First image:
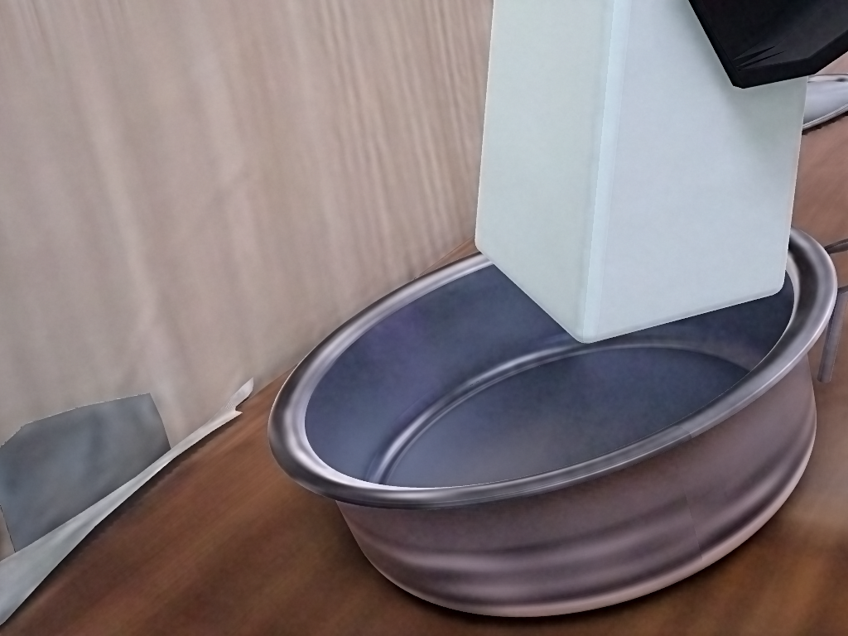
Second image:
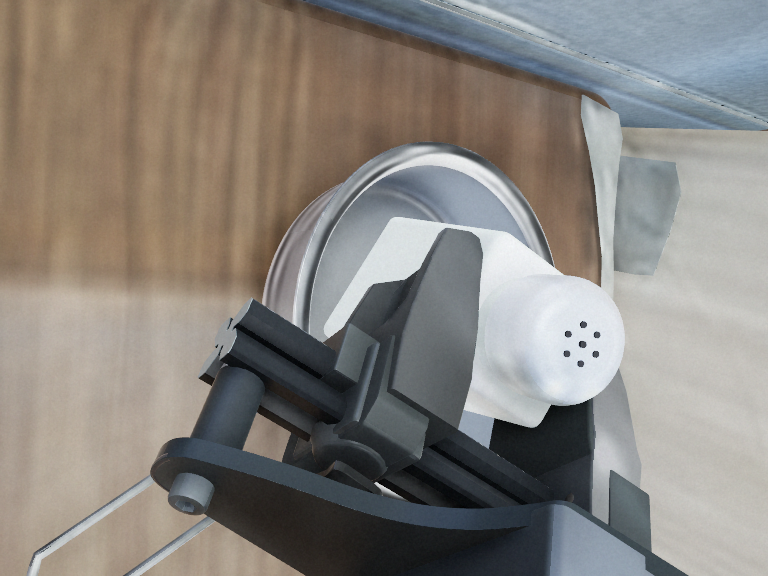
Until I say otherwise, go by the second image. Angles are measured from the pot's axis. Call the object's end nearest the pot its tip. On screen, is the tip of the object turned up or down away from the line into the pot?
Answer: up

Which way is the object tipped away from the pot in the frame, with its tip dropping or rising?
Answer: rising

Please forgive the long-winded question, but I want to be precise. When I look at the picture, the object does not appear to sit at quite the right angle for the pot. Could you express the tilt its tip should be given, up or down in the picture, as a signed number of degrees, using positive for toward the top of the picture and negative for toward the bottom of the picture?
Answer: -4.5°

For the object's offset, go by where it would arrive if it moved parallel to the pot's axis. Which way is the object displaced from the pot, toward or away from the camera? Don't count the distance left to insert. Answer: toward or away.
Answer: toward

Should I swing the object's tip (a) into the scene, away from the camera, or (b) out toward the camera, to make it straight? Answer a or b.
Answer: b

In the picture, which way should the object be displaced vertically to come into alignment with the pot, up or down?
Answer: Down

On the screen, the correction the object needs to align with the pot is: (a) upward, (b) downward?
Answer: (b) downward

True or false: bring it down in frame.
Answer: True
